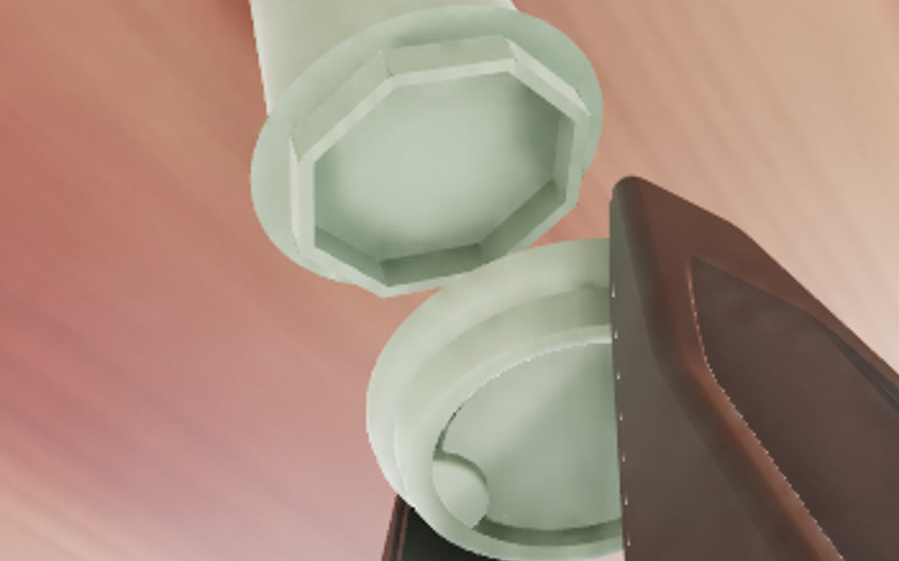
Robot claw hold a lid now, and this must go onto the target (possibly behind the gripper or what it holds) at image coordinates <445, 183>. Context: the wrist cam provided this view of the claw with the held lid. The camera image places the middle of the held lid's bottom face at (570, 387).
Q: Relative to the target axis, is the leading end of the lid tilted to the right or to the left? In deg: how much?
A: 9 deg right

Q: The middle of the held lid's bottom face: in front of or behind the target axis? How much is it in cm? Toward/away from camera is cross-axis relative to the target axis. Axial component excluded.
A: 0.73 cm behind

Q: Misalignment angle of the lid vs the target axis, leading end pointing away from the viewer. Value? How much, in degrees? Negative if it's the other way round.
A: 4

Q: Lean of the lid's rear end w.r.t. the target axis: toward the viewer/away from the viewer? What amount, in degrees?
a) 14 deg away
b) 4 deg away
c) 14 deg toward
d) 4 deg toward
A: d

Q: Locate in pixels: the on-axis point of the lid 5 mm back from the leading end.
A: (581, 432)

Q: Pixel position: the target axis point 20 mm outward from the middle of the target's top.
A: (509, 336)

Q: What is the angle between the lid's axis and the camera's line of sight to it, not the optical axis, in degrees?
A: 50

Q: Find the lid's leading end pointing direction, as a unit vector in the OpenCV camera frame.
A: [-0.17, -0.58, 0.80]

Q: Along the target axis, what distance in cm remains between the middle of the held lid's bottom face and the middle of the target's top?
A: 2.21 cm

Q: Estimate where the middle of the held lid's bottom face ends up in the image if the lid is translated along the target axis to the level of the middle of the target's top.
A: (495, 218)
